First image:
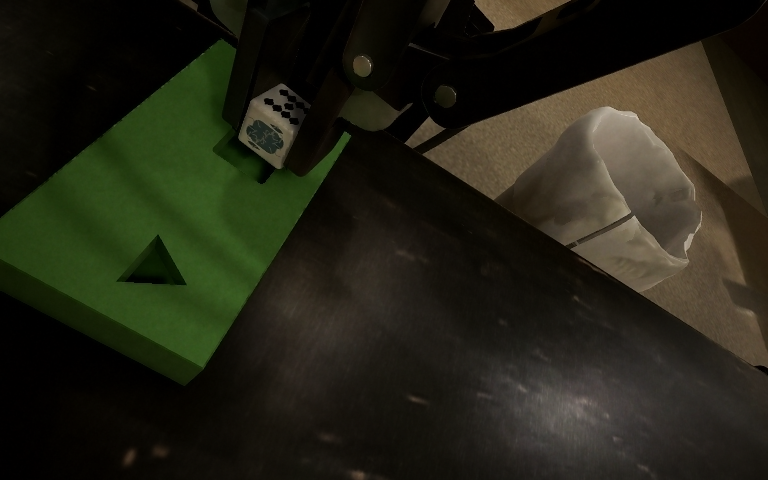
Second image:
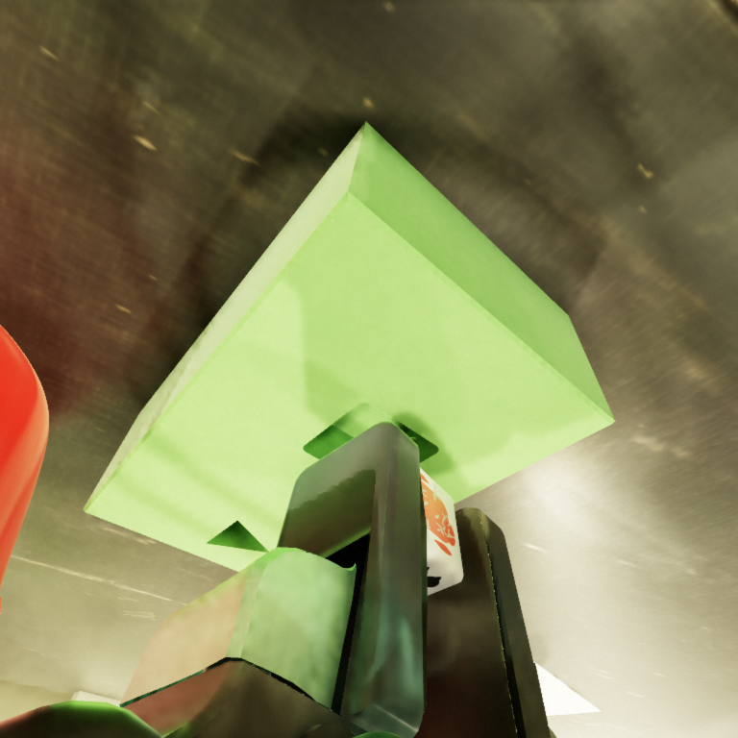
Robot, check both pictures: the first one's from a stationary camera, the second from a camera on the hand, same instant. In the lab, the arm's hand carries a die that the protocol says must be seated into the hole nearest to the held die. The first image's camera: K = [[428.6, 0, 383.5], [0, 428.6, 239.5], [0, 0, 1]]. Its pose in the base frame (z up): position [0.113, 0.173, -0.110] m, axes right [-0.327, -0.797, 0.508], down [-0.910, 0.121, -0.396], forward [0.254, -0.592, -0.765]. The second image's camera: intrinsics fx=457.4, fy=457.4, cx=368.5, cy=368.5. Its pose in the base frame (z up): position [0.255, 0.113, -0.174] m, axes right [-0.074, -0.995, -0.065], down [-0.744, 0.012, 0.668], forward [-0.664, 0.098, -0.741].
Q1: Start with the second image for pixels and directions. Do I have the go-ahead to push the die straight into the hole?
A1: Not yet. Swing the die's rear end 9° further from the camera, pivoting on its leading end. Twist it 9° anticlockwise, as seen from its rear end. Move the die 4 mm to the left and 2 mm nearer to the camera. Then guide it straight in.

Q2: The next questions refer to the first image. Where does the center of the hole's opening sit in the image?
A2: (252, 150)

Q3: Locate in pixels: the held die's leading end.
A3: (272, 144)

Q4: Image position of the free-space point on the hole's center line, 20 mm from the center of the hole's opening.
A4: (271, 111)

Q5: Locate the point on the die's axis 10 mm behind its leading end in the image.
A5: (282, 121)

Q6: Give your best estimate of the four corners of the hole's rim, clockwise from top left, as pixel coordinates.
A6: (242, 116), (289, 150), (263, 185), (210, 150)

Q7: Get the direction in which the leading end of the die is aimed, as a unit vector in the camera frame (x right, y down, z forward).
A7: [-0.47, 0.54, 0.70]

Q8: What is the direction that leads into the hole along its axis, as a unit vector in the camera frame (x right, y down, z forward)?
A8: [-0.51, 0.40, 0.76]

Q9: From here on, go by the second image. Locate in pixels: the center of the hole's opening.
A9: (370, 449)

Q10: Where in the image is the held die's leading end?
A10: (390, 490)

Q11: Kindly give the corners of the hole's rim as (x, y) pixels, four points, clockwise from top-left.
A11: (299, 449), (363, 399), (442, 449), (375, 490)

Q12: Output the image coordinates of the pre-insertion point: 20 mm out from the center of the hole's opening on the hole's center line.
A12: (361, 555)

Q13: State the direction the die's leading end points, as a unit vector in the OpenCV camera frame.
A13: [0.05, -0.54, 0.84]

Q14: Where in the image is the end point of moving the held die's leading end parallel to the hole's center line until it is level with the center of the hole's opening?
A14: (391, 457)

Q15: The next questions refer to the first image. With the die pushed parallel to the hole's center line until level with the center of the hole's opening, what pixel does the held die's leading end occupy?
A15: (265, 157)

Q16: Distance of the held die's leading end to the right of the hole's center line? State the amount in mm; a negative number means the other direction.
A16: 5

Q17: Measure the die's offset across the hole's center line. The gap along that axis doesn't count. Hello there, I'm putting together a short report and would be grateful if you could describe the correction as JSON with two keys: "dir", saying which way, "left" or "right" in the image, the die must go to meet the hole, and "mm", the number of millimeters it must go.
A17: {"dir": "left", "mm": 5}
